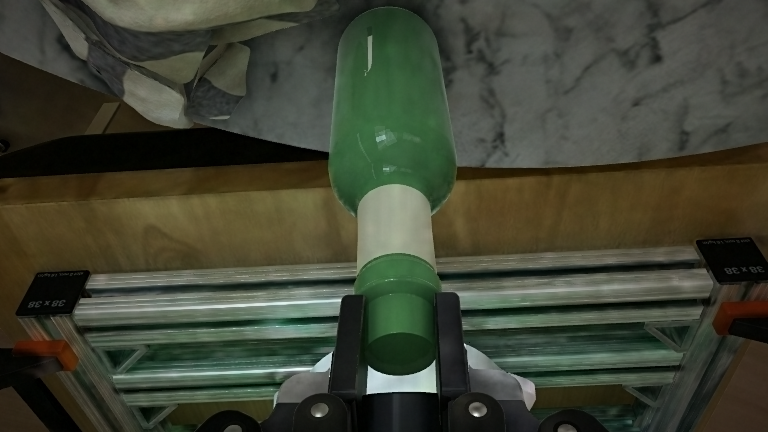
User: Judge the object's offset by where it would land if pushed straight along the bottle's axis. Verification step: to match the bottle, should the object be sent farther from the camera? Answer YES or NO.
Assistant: NO
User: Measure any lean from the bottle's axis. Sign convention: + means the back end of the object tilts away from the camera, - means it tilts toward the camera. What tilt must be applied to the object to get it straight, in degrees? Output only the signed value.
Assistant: -27
